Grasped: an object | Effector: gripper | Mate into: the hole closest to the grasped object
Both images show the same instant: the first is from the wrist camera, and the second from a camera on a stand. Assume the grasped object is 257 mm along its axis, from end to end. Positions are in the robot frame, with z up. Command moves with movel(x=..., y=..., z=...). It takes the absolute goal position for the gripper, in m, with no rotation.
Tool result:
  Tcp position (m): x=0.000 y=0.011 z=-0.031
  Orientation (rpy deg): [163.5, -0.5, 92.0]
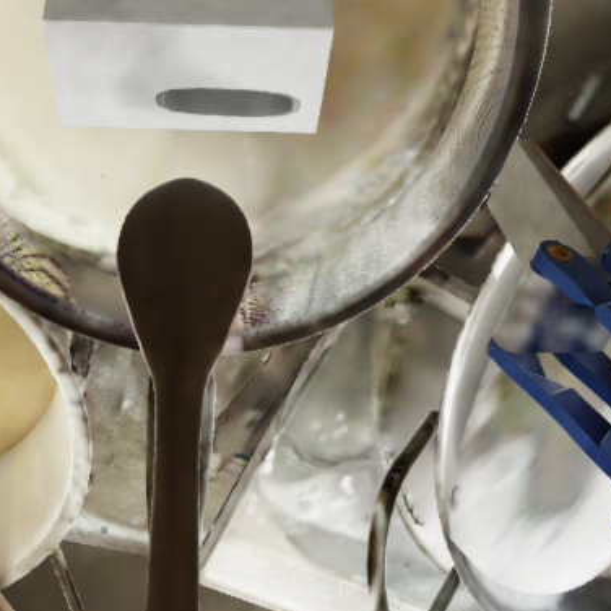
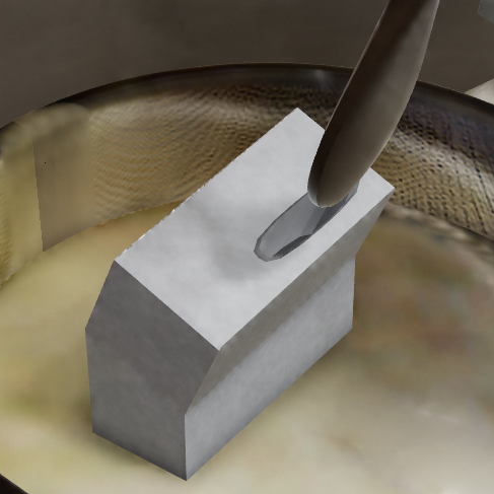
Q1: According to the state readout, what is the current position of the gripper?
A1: x=0.000 y=0.011 z=-0.031

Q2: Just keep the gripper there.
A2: movel(x=0.000, y=0.011, z=-0.031)
